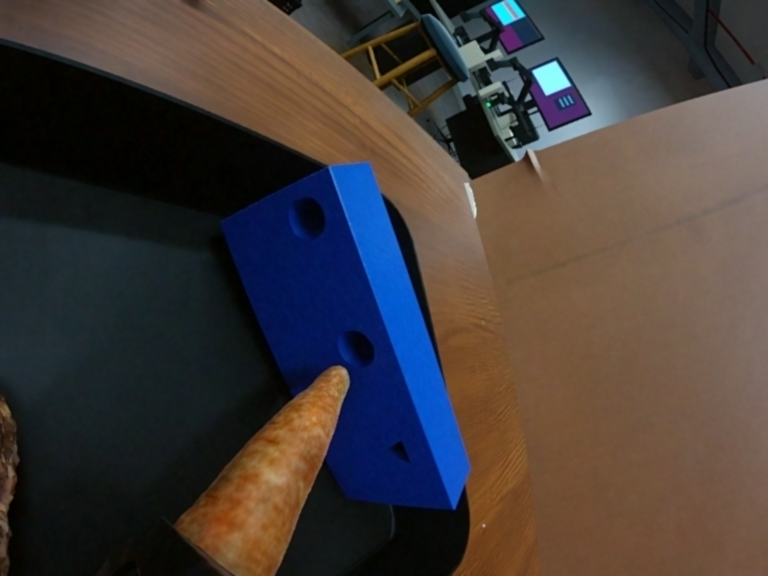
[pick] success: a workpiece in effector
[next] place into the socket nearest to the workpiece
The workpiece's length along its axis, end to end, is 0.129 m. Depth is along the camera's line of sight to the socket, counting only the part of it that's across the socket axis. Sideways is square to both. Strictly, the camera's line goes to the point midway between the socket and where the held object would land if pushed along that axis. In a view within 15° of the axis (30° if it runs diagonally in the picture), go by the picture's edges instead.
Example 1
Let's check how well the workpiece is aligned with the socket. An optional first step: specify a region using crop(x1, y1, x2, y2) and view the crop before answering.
crop(260, 290, 440, 470)
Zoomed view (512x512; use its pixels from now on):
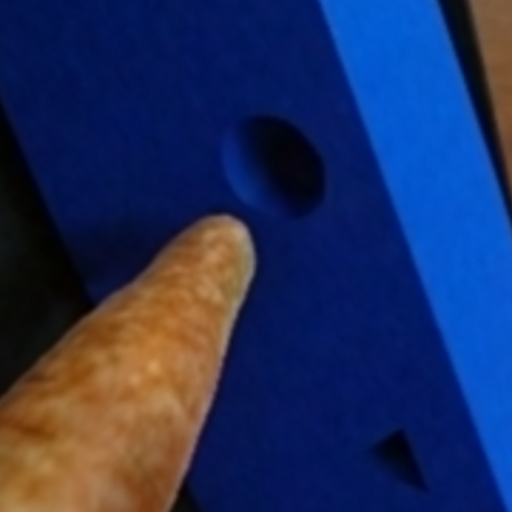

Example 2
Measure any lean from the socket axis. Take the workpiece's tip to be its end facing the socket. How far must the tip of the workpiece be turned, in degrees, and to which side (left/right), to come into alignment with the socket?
9 degrees, right

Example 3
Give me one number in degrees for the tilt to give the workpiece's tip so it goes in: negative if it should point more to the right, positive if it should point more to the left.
-9°

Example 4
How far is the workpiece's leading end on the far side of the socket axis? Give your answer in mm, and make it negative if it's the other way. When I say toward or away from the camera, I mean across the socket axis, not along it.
6.8

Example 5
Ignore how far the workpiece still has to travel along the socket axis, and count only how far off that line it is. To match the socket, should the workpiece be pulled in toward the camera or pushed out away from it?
Pulled in

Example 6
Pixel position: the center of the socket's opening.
(272, 168)

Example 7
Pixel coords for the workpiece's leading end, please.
(233, 226)

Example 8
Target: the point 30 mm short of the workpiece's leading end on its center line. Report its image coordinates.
(116, 413)

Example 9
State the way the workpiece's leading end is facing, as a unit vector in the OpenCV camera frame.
[0.29, -0.43, 0.86]

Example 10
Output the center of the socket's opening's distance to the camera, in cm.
12.0 cm

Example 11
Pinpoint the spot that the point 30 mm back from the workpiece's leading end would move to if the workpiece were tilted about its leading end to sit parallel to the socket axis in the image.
(75, 382)

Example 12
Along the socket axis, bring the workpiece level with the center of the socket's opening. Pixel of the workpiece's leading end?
(251, 208)
